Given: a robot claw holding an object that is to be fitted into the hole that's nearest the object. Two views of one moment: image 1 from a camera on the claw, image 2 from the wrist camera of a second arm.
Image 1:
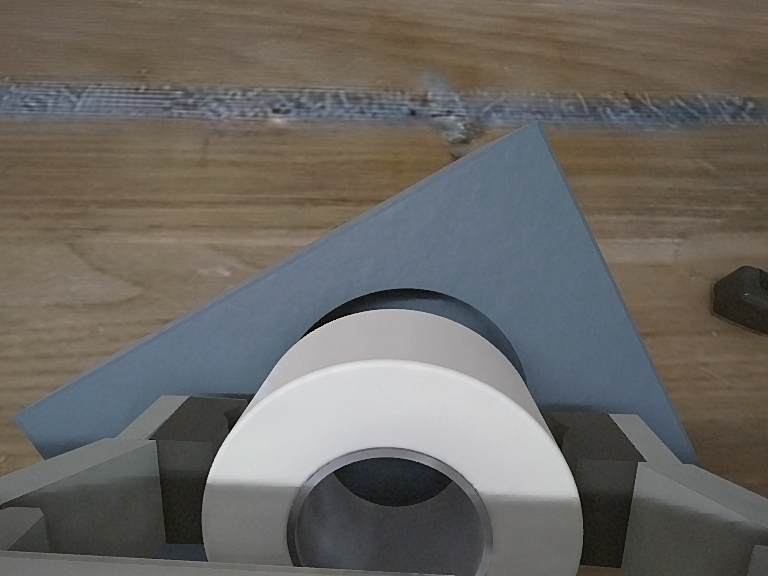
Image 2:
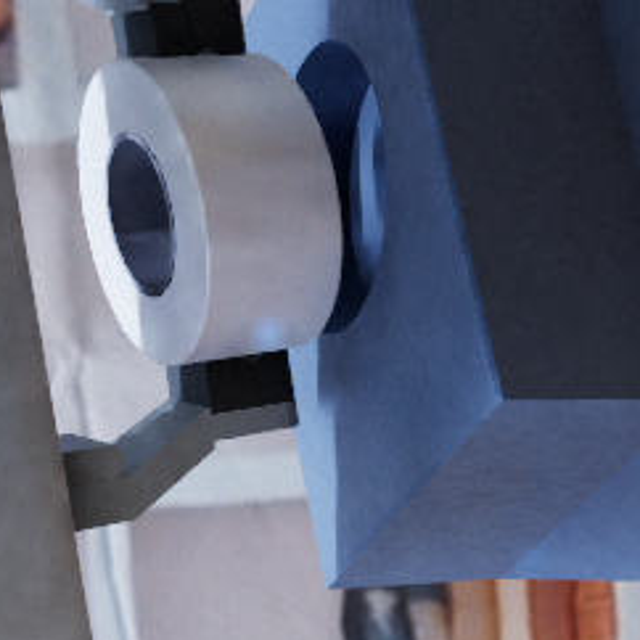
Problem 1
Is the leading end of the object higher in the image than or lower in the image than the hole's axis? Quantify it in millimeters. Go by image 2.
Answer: Lower, 3.2 mm
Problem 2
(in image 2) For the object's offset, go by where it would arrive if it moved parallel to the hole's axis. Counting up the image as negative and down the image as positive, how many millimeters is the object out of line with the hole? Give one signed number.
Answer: +3.2 mm
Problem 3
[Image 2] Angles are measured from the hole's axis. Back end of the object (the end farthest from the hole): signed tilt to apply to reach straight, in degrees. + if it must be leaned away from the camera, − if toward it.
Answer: 5.5°
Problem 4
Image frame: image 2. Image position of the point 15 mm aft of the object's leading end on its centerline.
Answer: x=193, y=210
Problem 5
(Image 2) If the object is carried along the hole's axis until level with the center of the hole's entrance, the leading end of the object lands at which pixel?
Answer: x=330, y=206
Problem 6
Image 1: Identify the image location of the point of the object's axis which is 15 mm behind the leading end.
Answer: x=391, y=496
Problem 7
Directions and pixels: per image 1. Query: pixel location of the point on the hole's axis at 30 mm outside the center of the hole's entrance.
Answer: x=430, y=496
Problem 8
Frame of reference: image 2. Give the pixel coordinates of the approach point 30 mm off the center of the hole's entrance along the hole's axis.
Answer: x=163, y=177
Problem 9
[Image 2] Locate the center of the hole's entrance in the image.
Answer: x=328, y=188
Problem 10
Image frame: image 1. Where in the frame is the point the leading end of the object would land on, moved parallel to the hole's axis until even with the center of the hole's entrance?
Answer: x=388, y=421
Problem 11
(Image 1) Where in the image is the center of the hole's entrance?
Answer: x=403, y=416
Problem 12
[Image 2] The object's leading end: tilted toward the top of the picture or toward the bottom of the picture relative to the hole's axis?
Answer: Up
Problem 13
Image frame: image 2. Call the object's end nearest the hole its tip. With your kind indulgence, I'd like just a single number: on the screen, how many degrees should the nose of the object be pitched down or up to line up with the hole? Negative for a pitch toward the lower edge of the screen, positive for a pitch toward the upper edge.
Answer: -8.2°
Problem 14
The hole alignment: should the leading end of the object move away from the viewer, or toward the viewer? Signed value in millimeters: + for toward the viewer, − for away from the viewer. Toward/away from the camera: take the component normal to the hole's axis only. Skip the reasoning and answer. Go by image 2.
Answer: -1.1
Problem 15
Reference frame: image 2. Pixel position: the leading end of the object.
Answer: x=272, y=202
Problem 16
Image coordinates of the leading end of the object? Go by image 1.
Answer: x=394, y=445
